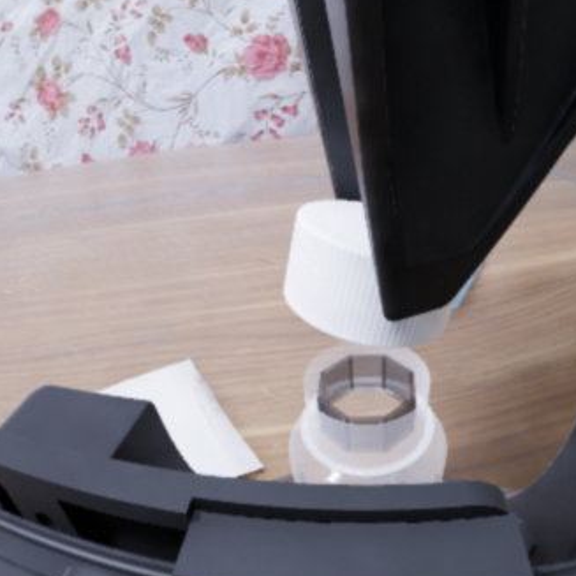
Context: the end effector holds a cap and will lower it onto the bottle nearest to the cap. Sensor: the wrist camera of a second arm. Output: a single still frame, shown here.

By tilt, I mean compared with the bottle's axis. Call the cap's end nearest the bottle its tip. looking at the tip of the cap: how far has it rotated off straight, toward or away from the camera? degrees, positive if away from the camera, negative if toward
-6°

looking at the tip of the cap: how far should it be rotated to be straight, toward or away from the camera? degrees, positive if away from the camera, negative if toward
+6°

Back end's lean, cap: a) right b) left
a

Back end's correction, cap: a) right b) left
b
